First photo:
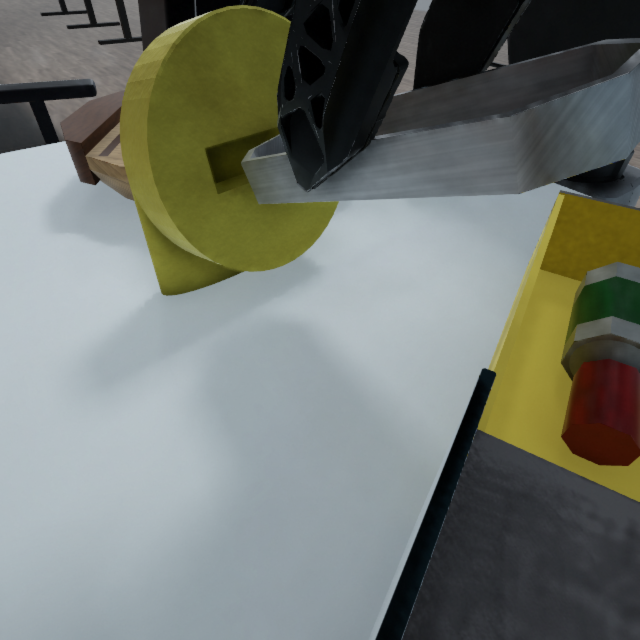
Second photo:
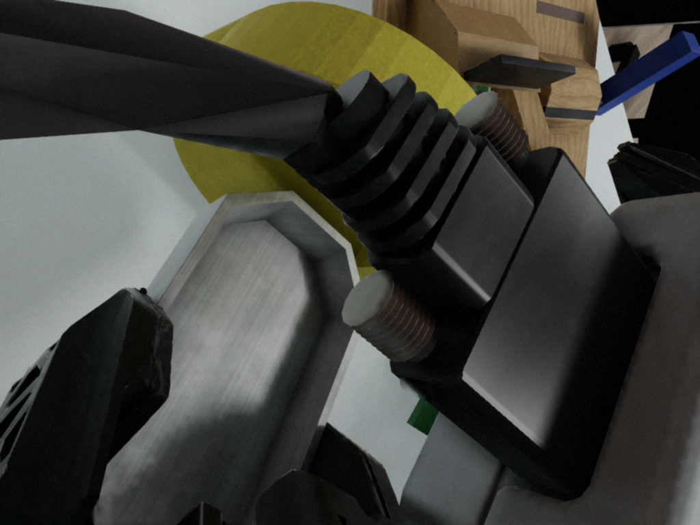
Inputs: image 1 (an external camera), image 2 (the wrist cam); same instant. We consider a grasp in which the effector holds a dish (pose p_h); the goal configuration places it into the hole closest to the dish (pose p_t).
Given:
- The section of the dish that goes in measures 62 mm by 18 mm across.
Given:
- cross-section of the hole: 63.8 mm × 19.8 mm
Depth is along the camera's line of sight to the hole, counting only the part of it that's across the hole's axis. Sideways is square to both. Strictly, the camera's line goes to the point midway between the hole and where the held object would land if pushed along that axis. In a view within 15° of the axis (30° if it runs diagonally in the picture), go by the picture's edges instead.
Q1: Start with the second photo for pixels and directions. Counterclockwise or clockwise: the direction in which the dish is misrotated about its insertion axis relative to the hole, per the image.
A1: counterclockwise

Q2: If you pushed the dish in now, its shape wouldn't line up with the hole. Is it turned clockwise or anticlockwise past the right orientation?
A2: It's turned anticlockwise past it.

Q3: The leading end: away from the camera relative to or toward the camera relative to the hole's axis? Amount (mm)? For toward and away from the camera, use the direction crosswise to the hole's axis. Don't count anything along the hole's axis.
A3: 2.6 mm away

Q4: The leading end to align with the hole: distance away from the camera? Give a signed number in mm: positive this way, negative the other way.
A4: -2.6

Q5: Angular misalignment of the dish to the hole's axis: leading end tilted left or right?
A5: left

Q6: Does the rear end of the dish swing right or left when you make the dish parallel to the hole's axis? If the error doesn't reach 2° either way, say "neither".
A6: left

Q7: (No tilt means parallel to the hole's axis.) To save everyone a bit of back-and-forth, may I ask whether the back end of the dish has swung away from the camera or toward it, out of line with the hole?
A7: Toward
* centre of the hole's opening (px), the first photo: (267, 153)
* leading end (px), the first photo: (278, 157)
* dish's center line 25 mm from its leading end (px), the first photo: (313, 152)
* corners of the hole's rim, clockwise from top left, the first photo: (204, 148), (311, 116), (317, 157), (217, 194)
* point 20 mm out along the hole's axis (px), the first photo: (294, 154)
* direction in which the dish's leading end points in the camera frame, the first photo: [-0.67, -0.18, 0.72]
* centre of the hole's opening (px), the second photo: (316, 209)
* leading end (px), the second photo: (306, 225)
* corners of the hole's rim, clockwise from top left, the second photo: (237, 145), (274, 133), (387, 266), (348, 267)
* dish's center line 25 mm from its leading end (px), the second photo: (277, 283)
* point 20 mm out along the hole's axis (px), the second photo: (288, 254)
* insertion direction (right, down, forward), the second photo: [0.43, -0.78, 0.46]
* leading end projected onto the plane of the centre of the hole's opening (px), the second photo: (314, 212)
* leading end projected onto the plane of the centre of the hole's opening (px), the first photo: (270, 157)

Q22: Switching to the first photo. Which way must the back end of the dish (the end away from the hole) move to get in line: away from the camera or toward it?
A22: Away from the camera

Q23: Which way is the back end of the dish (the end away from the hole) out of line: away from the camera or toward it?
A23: Toward it

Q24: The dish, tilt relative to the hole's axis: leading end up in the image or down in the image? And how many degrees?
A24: 7° down
